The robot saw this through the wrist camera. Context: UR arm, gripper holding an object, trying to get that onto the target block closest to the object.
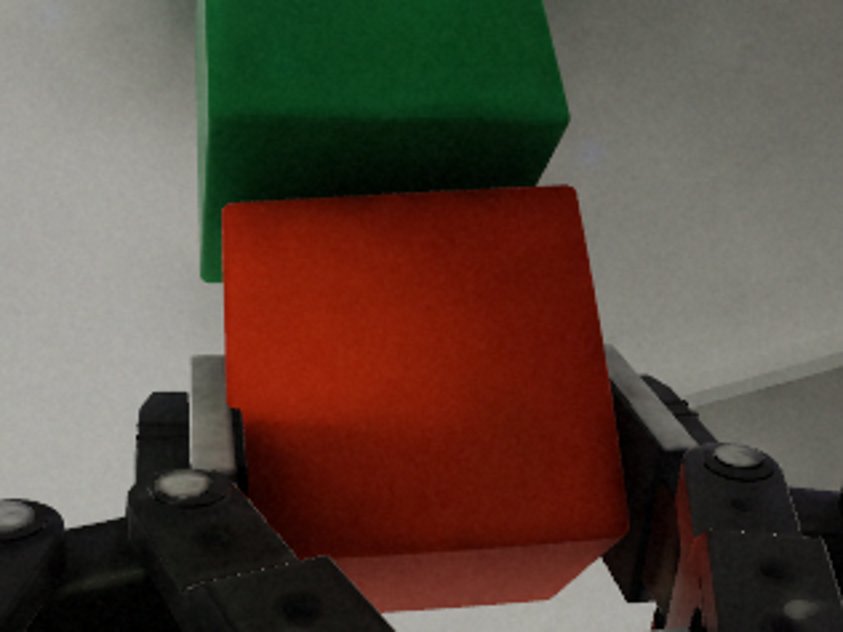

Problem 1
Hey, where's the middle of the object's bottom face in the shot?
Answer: (391, 268)
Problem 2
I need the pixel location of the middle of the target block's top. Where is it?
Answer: (369, 211)
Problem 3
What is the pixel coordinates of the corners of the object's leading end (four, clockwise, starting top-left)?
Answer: (220, 199), (577, 179), (522, 321), (242, 338)
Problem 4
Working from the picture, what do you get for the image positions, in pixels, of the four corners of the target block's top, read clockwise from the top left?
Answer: (208, 116), (575, 120), (488, 284), (198, 286)
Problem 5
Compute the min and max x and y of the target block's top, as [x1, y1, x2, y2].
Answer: [198, 116, 575, 286]
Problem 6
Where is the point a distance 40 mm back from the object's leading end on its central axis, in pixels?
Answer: (413, 521)
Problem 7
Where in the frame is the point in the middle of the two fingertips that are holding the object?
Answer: (398, 406)
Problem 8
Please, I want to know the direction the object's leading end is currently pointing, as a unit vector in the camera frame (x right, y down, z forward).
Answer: [-0.01, -0.89, 0.45]
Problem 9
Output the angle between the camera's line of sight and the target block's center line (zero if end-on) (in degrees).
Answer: 61 degrees
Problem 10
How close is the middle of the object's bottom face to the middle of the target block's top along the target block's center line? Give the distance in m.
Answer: 0.0046 m
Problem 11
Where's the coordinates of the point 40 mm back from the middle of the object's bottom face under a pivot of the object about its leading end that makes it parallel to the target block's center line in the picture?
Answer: (414, 519)
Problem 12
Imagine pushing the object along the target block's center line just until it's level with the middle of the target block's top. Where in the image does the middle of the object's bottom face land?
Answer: (388, 242)
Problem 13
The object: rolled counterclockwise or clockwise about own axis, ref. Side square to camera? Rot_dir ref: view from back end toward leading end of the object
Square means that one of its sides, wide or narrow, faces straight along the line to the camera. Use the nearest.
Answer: Clockwise
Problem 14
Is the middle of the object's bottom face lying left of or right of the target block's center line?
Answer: Right
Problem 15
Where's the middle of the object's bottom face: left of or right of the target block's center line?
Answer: Right
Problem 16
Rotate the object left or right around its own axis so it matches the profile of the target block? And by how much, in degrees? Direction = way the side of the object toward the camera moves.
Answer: Right, 7 degrees
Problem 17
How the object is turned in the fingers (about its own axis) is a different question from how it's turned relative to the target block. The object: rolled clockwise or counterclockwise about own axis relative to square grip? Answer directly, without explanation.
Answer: Counterclockwise
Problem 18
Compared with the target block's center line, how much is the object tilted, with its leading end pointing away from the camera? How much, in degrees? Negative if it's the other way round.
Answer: -1
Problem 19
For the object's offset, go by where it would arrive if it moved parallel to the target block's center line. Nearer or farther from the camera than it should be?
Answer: farther
